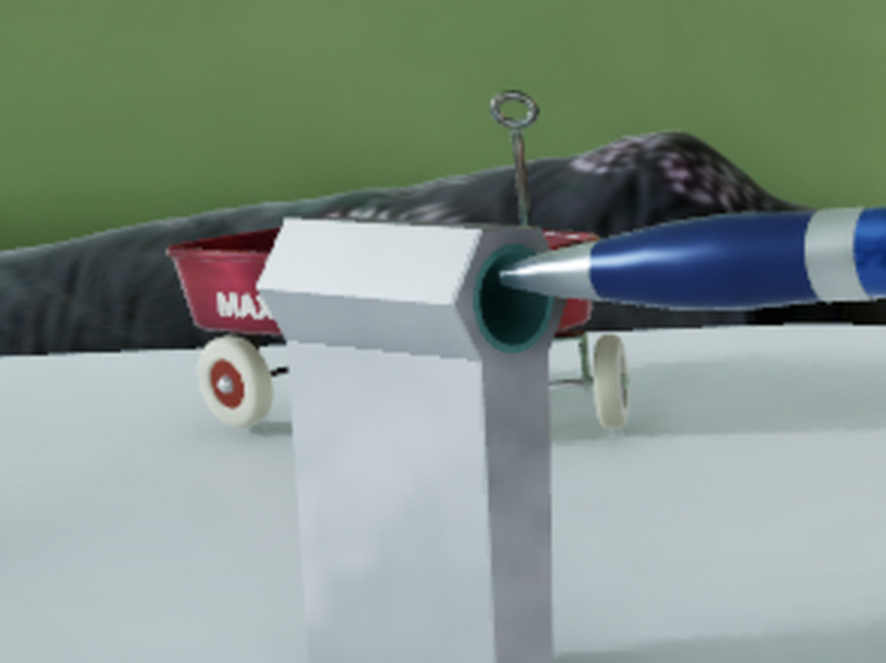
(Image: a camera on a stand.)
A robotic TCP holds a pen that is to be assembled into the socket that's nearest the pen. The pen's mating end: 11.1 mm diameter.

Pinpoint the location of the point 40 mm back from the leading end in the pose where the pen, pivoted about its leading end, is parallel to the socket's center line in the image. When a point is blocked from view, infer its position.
[763, 295]
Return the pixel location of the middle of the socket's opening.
[514, 299]
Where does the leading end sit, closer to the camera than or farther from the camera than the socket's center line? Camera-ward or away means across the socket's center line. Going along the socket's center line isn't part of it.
closer
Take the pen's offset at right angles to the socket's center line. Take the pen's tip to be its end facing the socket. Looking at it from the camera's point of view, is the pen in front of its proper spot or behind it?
front
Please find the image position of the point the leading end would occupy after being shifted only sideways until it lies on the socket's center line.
[517, 299]
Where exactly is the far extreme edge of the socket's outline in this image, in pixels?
[547, 301]
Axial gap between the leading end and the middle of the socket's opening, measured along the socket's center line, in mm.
0 mm
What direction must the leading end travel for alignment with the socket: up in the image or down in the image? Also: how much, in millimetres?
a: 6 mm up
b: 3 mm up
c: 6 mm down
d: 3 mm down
d
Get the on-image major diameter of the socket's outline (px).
94 px
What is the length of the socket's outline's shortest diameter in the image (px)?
68 px
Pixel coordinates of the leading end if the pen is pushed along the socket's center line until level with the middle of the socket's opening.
[502, 276]
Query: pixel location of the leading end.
[505, 276]
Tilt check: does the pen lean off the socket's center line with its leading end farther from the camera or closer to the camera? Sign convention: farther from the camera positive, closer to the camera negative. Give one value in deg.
-7
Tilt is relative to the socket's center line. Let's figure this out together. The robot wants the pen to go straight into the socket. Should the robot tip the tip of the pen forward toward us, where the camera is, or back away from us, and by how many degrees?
Back away from us, 7 degrees.
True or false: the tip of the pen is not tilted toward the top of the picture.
True
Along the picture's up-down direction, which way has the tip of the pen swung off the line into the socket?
Downward
